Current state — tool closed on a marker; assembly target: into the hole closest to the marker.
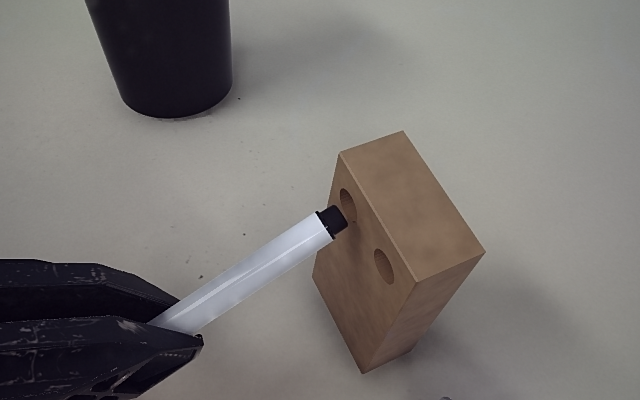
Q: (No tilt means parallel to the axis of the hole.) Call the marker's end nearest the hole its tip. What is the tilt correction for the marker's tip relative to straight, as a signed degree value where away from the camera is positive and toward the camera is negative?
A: +18°
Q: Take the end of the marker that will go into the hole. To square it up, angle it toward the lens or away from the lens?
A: Away from the lens
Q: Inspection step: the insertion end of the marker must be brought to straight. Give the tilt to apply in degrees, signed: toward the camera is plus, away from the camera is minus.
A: -18°
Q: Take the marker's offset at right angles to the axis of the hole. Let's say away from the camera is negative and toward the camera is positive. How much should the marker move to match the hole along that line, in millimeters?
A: -3.5 mm
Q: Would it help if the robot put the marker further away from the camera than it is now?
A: Yes
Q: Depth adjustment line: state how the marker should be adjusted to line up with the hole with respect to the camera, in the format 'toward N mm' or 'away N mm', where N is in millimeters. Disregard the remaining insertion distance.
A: away 3.5 mm
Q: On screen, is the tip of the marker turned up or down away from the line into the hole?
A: up
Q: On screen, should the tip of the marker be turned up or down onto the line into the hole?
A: down
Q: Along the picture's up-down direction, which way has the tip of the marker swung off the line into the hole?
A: Upward
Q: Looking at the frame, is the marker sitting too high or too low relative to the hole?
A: Too low
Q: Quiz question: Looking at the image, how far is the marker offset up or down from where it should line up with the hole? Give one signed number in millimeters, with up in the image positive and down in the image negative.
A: -1.7 mm
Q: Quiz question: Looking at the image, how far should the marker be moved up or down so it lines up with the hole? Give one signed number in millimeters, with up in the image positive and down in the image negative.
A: +1.7 mm
